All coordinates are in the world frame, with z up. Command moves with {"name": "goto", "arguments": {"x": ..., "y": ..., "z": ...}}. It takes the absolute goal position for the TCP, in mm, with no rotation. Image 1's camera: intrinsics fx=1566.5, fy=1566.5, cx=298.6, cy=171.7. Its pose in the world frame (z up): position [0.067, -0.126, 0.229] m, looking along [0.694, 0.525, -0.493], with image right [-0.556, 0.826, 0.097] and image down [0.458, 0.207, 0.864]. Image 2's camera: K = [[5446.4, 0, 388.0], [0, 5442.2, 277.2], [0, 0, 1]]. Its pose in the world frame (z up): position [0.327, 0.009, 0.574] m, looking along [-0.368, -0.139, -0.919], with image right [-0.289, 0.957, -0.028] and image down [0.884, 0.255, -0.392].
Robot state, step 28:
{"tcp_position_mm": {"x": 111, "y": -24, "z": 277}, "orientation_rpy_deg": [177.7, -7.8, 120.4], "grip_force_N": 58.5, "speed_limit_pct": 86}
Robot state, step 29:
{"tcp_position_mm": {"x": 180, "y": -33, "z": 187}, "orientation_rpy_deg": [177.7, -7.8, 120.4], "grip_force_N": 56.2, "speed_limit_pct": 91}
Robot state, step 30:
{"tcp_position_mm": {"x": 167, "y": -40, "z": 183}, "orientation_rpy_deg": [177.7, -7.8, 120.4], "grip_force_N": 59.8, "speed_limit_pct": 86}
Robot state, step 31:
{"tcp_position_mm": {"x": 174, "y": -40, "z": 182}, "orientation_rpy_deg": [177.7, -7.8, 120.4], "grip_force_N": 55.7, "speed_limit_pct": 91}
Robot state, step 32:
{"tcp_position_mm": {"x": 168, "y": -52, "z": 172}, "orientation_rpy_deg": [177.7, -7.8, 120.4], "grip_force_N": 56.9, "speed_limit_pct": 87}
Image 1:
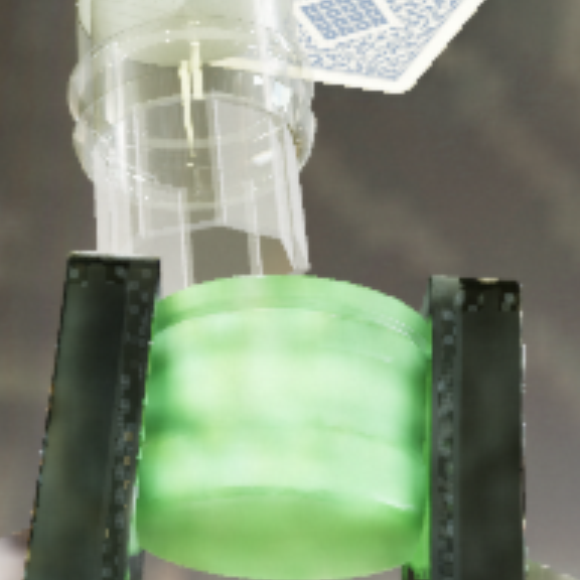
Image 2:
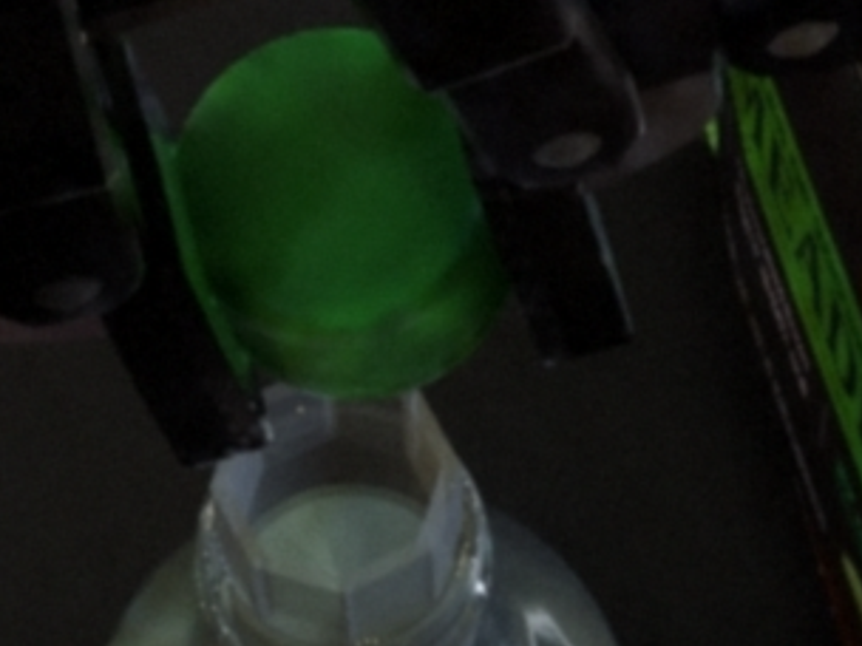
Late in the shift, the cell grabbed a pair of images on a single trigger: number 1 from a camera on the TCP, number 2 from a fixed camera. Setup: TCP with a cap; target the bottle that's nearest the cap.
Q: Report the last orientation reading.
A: [177.7, -7.8, 120.4]

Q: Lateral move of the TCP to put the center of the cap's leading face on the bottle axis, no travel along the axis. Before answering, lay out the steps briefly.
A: Now at {"x": 168, "y": -52, "z": 172}
Move by {"x": 14, "y": 1, "z": 0}
x: 168 + 14 = 182
y: -52 + 1 = -51
z: 172 + 0 = 172
=> {"name": "goto", "arguments": {"x": 182, "y": -51, "z": 172}}
